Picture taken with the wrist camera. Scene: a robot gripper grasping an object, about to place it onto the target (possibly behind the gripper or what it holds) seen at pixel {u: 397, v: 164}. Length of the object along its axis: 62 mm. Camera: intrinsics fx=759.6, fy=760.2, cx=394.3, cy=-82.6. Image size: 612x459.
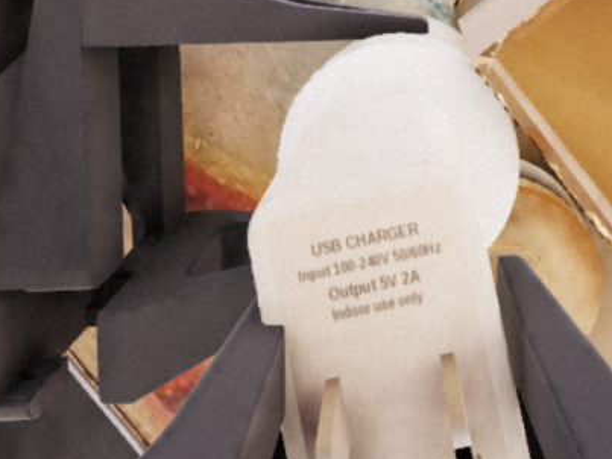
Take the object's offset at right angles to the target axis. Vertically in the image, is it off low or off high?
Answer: Low

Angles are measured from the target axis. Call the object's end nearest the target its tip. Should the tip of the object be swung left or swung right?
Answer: It should be swung right.

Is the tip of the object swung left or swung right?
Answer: It's swung left.

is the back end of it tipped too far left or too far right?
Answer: right

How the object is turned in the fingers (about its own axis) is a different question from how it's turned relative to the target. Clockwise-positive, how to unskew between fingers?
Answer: +9.6°

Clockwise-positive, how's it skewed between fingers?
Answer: -9.6°

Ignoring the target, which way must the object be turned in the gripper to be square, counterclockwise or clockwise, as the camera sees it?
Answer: It must be turned clockwise in the gripper.
